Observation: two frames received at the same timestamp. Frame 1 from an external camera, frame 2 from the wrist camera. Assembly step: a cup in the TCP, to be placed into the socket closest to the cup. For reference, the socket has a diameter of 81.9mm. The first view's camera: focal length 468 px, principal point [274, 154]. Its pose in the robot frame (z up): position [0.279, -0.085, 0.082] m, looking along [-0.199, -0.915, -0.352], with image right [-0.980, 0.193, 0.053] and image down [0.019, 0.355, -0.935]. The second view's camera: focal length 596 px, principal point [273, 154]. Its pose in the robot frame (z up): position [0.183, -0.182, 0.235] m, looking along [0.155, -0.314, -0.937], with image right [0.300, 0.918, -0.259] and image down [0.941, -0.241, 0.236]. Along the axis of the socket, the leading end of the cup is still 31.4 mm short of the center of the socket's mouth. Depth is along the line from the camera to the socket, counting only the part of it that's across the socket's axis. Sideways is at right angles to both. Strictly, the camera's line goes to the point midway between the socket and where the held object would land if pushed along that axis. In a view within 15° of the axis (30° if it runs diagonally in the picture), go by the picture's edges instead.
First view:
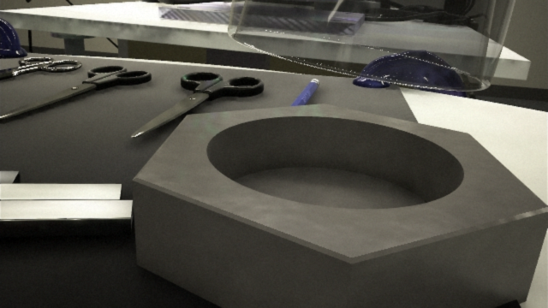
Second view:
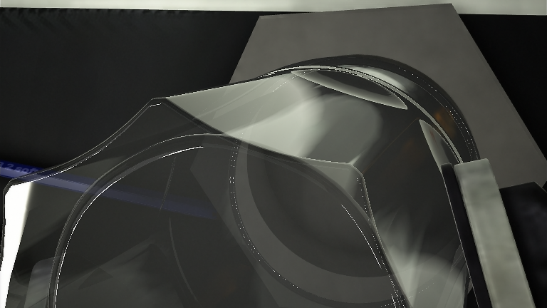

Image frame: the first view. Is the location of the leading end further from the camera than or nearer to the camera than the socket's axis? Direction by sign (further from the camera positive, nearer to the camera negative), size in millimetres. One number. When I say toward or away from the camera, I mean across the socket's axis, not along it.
-1.3
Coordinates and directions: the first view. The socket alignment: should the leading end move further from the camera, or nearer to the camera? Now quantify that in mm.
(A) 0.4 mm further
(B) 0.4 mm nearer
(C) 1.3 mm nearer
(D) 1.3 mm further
D
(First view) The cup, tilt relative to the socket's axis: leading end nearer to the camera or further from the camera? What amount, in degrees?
Nearer, 1.7°
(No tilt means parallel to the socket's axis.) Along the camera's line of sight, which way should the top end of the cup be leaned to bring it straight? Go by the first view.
Toward the camera
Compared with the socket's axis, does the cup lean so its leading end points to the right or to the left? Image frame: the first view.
Left
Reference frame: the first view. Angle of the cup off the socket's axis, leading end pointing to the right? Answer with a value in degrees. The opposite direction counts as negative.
-6.7
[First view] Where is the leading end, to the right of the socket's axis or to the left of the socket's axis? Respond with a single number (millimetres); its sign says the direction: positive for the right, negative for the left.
+3.8
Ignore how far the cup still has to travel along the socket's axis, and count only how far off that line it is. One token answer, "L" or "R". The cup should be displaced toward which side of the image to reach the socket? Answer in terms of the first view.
L
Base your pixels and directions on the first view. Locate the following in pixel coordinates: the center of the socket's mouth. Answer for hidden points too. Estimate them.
[332, 151]
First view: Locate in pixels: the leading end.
[354, 56]
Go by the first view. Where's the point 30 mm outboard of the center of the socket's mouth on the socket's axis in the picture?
[341, 59]
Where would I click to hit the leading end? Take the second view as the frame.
[348, 186]
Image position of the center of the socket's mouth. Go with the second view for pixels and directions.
[356, 170]
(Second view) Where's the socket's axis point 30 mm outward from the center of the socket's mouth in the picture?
[344, 196]
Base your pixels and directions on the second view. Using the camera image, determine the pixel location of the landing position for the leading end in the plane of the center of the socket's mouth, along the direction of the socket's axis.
[361, 160]
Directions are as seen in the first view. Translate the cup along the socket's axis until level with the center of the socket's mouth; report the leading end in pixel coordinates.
[343, 153]
